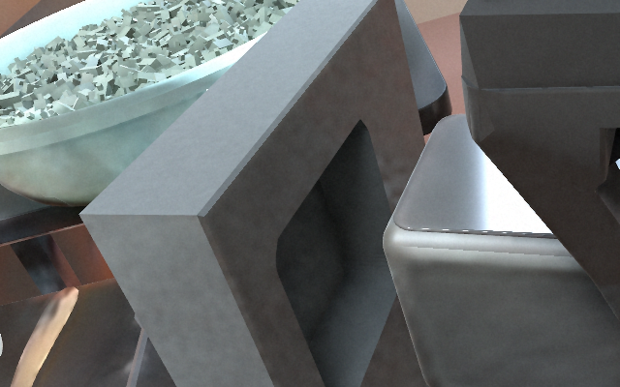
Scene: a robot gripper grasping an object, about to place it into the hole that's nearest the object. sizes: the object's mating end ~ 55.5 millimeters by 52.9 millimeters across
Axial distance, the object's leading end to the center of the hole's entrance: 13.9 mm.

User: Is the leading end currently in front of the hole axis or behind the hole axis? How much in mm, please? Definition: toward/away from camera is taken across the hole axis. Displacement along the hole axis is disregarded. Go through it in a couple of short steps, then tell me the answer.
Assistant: Leading end at (429, 248), hole at (353, 262)
Gap along the axis ≈ 13.9 mm
Pushed straight in, it lands at (377, 246)
Its miss has a component of 23.7 px away from the viewer
Scale that way ≈ 1.53 px/mm
Offset = 23.7 / 1.53 = 15.5 mm
=> Behind, 15.5 mm

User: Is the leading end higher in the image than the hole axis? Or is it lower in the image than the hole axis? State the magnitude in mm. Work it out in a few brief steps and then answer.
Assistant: Leading end at (429, 248), hole at (353, 262)
Gap along the axis ≈ 13.9 mm
Pushed straight in, it lands at (377, 246)
Its miss has a component of 16.7 px toward the top of the picture
Scale that way ≈ 4.01 px/mm
Offset = 16.7 / 4.01 = 4.2 mm
=> Higher, 4.2 mm
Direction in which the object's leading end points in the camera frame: [-0.89, 0.01, 0.46]
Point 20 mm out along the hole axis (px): (434, 266)
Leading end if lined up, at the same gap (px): (408, 264)
